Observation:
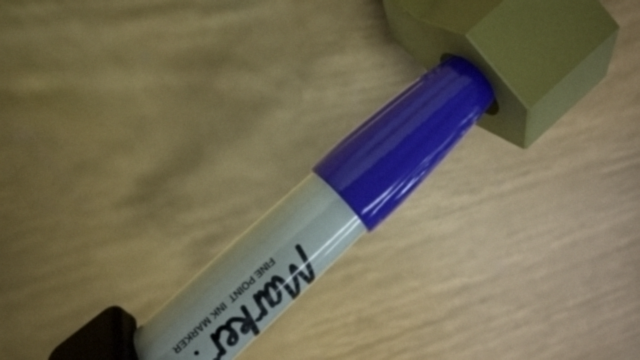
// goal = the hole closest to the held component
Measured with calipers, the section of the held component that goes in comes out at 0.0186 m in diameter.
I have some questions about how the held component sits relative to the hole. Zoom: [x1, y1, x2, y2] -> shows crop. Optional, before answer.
[270, 0, 580, 310]
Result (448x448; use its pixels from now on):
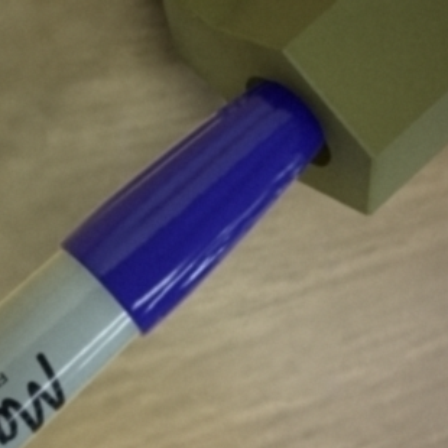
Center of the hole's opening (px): (287, 122)
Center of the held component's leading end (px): (291, 114)
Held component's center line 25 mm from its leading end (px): (185, 212)
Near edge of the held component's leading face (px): (304, 102)
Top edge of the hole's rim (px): (247, 78)
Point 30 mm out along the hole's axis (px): (162, 234)
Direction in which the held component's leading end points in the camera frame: [0.73, -0.67, 0.10]

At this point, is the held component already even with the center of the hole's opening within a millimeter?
Yes
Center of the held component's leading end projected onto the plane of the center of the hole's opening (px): (295, 110)

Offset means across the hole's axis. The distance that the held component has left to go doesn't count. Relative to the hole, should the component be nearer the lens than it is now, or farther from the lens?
Farther

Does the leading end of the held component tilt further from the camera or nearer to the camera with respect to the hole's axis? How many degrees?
1 degree further
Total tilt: 2 degrees
